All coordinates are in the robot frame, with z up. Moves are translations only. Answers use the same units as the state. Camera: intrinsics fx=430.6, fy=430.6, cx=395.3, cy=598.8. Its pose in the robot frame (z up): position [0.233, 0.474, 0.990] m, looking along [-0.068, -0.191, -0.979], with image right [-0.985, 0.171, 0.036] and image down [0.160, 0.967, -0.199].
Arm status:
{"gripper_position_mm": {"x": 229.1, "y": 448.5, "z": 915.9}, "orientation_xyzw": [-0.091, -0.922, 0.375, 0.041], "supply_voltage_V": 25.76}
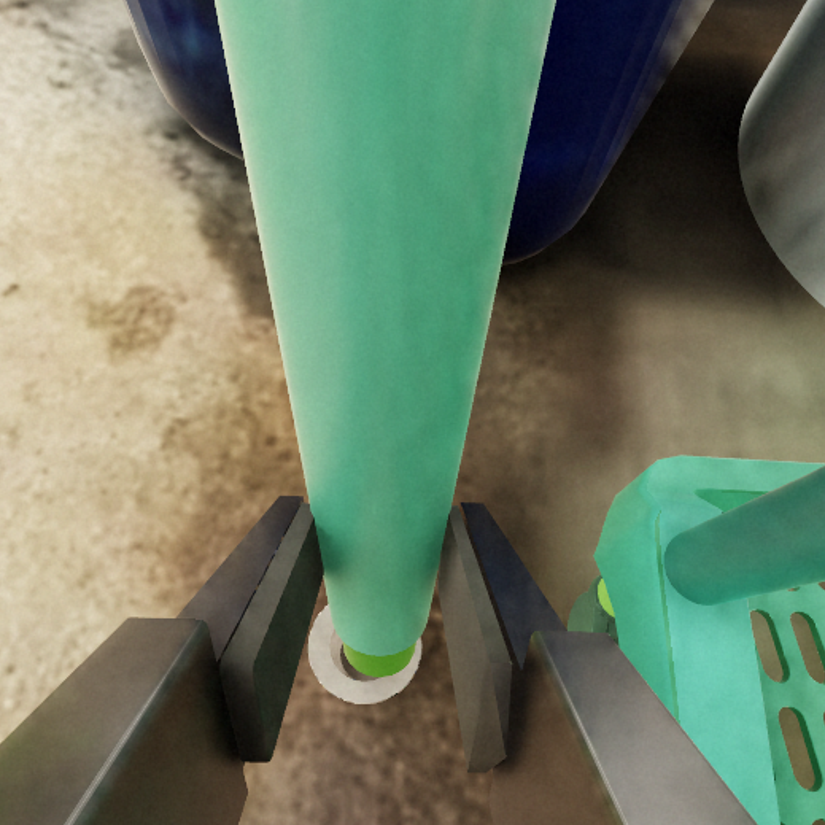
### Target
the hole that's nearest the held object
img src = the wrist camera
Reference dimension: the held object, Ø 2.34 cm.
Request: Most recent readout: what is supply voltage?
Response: 25.76 V
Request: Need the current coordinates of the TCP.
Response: {"x": 229.1, "y": 448.5, "z": 915.9}
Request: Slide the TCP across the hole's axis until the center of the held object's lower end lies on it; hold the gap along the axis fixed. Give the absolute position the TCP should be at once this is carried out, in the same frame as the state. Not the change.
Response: {"x": 233.6, "y": 445.3, "z": 915.9}
